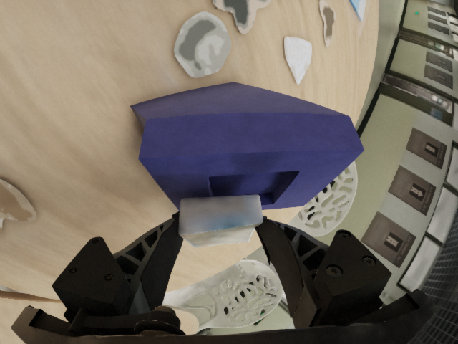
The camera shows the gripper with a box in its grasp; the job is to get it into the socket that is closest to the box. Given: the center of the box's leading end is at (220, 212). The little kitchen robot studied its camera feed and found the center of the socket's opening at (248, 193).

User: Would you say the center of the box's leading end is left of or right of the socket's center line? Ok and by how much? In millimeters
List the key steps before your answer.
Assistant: Leading end at (220, 212), socket at (248, 193)
Gap along the axis ≈ 7.4 mm
Pushed straight in, it lands at (220, 203)
Its miss has a component of 28.8 px left
Scale that way ≈ 1.36 px/mm
Offset = 28.8 / 1.36 = 21.2 mm
Answer: 21.2 mm left
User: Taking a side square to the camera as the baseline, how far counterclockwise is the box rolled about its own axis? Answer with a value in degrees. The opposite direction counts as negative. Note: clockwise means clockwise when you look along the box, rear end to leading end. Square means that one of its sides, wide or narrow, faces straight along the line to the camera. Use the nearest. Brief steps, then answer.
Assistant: Across its leading end, its midline runs from (187, 213) to (253, 210)
Square to the camera, that would run from (187, 212) to (253, 210)
So it's rolled about 1° counterclockwise
Answer: 1
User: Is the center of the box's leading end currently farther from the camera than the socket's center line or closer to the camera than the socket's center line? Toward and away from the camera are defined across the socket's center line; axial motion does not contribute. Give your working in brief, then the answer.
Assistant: Leading end at (220, 212), socket at (248, 193)
Gap along the axis ≈ 7.4 mm
Pushed straight in, it lands at (220, 203)
Its miss has a component of 7.2 px farther from the camera
Scale that way ≈ 0.43 px/mm
Offset = 7.2 / 0.43 = 16.7 mm
Answer: Farther
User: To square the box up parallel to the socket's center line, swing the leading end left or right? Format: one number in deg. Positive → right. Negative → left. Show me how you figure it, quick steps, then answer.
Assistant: Leading end at (220, 212)
20 mm back along its center line: (221, 237)
If it were straight, that would be at (222, 238)
The difference has a component of 0.2 px left
At about 1.36 px/mm, that's 0.2 / 1.36 = 0.1 mm
Its rear end leans asin(0.1 / 20) = 0° that way
Answer: 0
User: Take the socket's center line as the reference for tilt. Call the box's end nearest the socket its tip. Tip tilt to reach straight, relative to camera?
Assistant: 6° toward the camera.
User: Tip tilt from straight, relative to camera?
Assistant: 6° away from the camera.
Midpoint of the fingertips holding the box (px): (219, 216)
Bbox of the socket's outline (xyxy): [205, 170, 300, 208]
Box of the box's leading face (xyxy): [179, 193, 259, 224]
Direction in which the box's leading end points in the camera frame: [-0.05, -0.85, 0.52]
